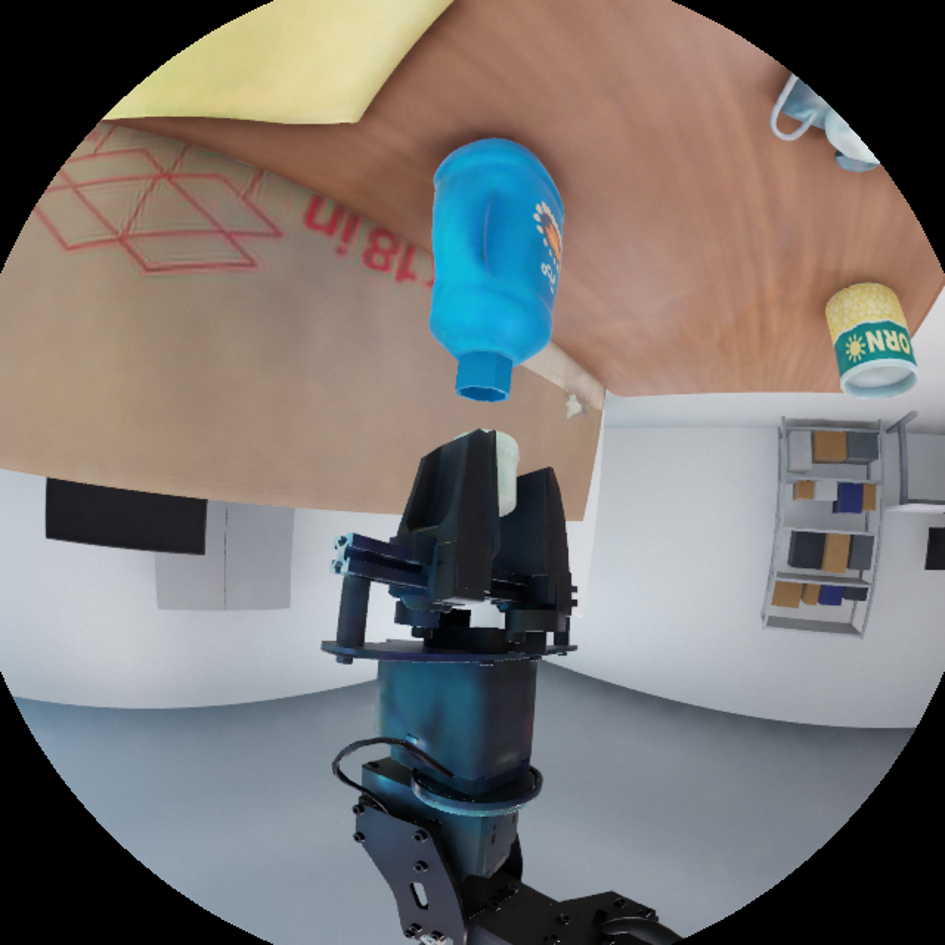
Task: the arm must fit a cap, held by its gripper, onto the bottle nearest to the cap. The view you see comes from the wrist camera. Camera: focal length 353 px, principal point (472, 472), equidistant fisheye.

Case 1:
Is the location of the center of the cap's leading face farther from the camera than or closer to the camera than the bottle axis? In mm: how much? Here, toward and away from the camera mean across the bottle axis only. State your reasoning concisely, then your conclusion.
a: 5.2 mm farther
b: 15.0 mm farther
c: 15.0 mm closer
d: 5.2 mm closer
Leading end at (482, 448), bottle at (482, 394)
Gap along the axis ≈ 19.0 mm
Pushed straight on, it lands at (488, 398)
Its miss has a component of 3.9 px farther from the camera
Scale that way ≈ 0.75 px/mm
Offset = 3.9 / 0.75 = 5.2 mm
Final answer: a

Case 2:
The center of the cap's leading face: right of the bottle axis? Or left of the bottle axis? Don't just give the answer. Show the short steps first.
Leading end at (482, 448), bottle at (482, 394)
Gap along the axis ≈ 19.0 mm
Pushed straight on, it lands at (488, 398)
Its miss has a component of 6.0 px right
Scale that way ≈ 2.73 px/mm
Offset = 6.0 / 2.73 = 2.2 mm
Final answer: right

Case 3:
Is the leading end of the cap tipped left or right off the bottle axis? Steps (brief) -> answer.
Leading end at (482, 448)
10 mm back along its center line: (483, 472)
If it were straight, that would be at (479, 476)
The difference has a component of 3.5 px right
At about 2.8 px/mm, that's 3.5 / 2.8 = 1.2 mm
Its back end leans asin(1.2 / 10) = 7° that way, so its leading end points left
Final answer: left

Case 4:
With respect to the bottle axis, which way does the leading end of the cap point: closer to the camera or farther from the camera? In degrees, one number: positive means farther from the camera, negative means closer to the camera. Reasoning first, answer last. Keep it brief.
If it were straight, the cap would be seen about 82° from end-on
It's seen about 57° from end-on
Its back end leans 82 - 57 = 25° closer to the camera, so its leading end points farther from the camera
Final answer: +25

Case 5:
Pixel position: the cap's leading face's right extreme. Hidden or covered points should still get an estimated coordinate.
(517, 449)

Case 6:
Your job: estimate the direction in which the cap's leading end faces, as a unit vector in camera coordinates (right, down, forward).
[-0.02, -0.87, 0.49]

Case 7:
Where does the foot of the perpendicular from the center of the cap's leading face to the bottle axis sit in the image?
(477, 446)
